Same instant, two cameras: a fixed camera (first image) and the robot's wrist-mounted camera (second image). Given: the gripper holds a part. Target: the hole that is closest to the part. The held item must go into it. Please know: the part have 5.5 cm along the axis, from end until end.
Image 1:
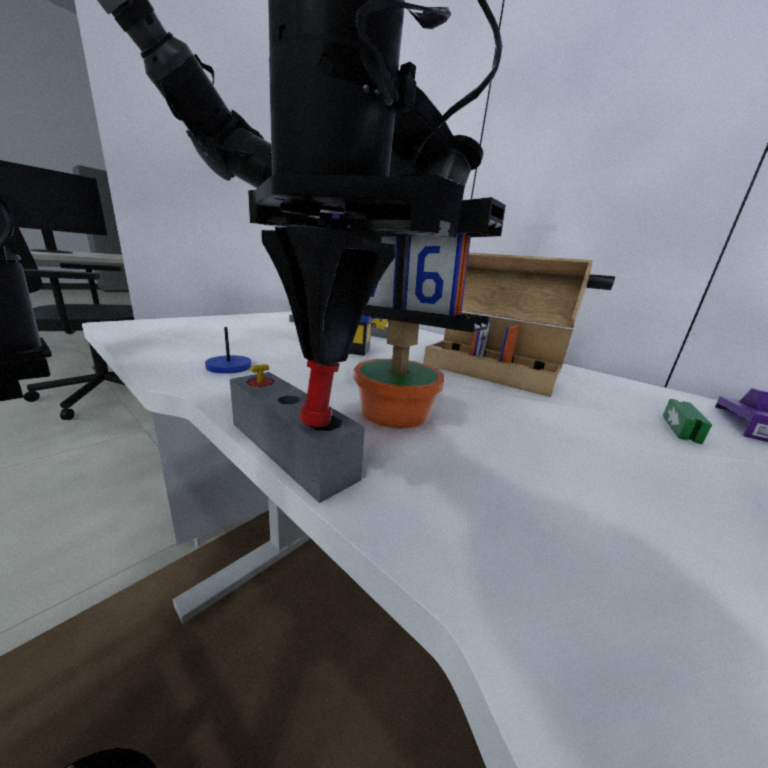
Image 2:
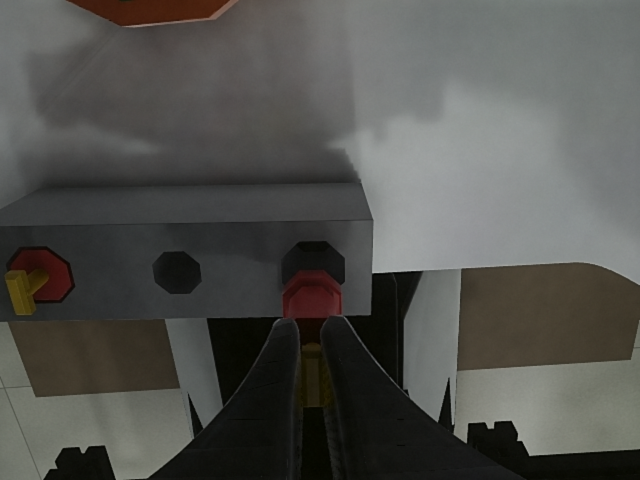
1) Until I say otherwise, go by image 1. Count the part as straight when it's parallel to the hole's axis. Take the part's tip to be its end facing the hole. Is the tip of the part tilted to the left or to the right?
The tip is tilted to the left.
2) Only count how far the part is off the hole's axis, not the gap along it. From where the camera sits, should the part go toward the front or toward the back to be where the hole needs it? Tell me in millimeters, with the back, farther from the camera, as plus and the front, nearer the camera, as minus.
+4.1 mm
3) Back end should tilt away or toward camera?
toward
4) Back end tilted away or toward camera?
away
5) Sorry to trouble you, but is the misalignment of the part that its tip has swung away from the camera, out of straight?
No
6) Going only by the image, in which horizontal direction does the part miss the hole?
Leftward
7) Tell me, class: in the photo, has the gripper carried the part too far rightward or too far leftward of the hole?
It has carried it too far leftward.
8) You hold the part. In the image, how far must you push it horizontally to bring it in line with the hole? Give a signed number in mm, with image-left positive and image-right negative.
-6.6 mm
